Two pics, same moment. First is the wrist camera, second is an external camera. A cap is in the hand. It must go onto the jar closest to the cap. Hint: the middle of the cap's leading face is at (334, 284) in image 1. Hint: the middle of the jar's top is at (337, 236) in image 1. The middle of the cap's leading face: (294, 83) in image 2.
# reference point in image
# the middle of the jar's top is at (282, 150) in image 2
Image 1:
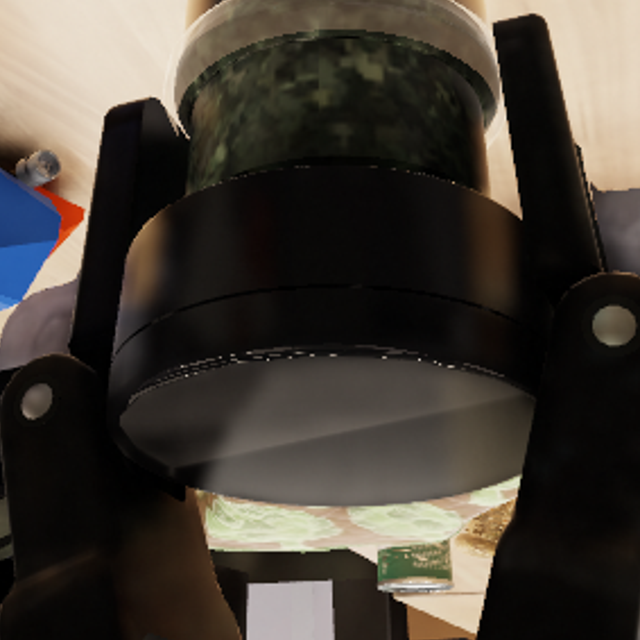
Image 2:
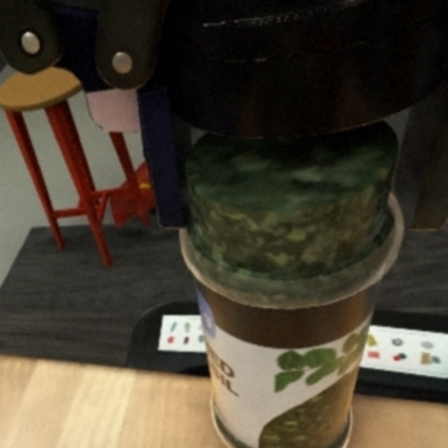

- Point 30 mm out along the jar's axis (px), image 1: (340, 465)
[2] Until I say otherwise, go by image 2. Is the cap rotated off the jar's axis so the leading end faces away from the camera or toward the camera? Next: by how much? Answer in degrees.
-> Toward, 5 degrees
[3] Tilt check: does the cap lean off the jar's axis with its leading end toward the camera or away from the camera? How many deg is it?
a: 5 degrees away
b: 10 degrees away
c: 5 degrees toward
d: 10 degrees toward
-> c
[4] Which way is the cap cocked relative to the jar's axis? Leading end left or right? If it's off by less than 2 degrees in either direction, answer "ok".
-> ok
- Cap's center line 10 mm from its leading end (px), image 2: (297, 31)
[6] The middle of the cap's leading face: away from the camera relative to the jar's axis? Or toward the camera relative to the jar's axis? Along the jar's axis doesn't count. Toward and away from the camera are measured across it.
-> Away
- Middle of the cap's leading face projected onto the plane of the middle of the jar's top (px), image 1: (334, 206)
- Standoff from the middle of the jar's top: 10.7 mm
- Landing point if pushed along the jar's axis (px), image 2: (293, 129)
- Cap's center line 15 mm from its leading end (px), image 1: (335, 404)
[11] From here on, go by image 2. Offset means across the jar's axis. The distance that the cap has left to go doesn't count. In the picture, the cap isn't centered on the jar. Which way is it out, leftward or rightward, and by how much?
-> Rightward, 2.0 mm
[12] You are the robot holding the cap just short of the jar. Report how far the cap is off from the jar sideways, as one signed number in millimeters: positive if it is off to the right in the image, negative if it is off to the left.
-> +2.0 mm
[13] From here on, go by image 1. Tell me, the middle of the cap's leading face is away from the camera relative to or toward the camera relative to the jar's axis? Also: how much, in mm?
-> Toward, 8.5 mm
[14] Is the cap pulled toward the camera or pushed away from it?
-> pulled
